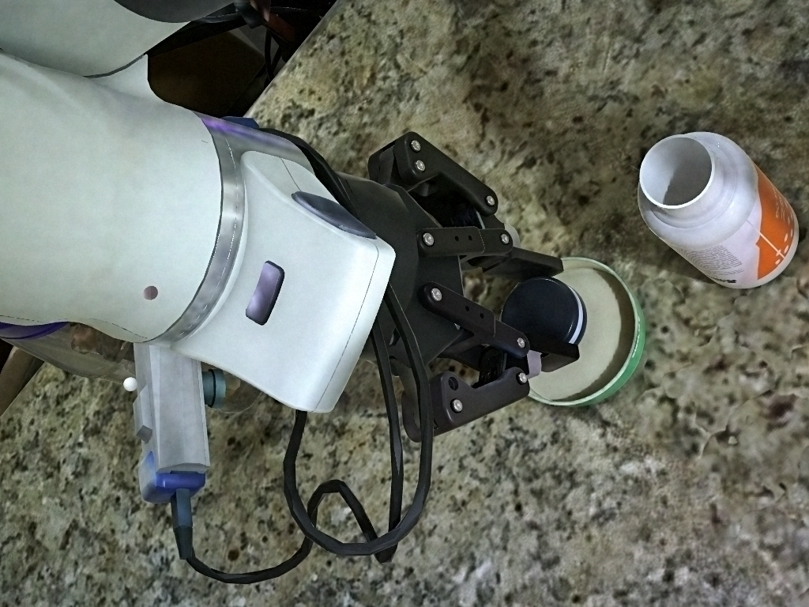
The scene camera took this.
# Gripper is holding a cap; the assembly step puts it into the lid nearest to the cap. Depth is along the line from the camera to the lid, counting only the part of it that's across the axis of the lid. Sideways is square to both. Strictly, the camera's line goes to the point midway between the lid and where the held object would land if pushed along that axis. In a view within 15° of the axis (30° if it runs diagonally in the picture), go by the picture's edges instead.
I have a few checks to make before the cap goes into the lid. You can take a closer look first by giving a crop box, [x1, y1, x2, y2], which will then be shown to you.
[450, 160, 780, 490]
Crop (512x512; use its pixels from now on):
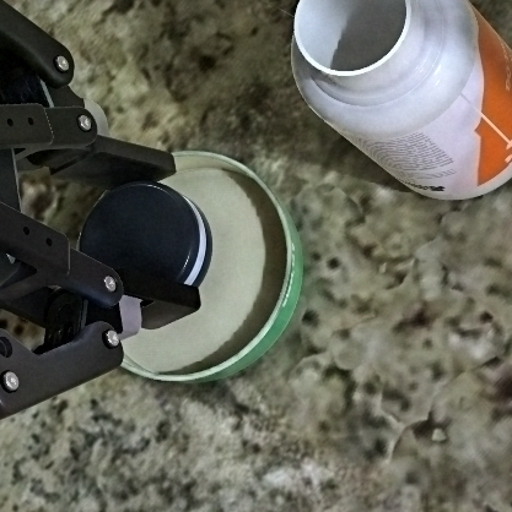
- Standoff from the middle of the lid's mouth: 2.2 mm
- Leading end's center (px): [153, 252]
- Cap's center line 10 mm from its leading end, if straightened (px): [140, 245]
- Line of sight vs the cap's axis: 28 degrees
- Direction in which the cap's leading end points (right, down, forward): [0.51, 0.23, 0.83]
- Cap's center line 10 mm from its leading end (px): [140, 244]

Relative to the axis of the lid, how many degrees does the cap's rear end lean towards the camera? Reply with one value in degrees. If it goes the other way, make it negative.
-1

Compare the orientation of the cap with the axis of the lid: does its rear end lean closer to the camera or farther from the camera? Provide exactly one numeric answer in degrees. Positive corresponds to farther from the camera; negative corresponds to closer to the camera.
1
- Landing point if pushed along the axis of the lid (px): [156, 253]

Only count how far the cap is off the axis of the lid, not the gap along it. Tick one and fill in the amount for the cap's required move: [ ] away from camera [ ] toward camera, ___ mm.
Toward camera, 8.5 mm
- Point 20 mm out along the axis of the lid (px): [153, 250]
